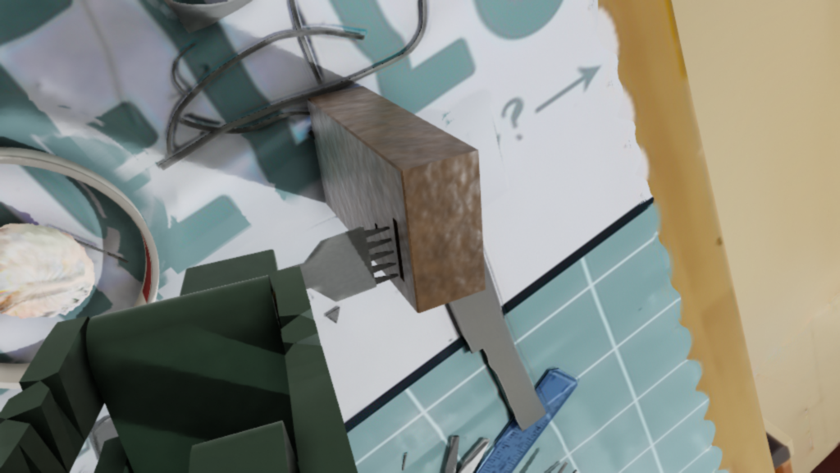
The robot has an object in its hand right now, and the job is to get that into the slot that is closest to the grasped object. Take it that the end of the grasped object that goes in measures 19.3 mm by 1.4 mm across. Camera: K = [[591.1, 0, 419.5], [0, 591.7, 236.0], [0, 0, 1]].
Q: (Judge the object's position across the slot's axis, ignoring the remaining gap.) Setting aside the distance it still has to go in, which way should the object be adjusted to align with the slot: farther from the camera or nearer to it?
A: Nearer

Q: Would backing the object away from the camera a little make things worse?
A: Yes
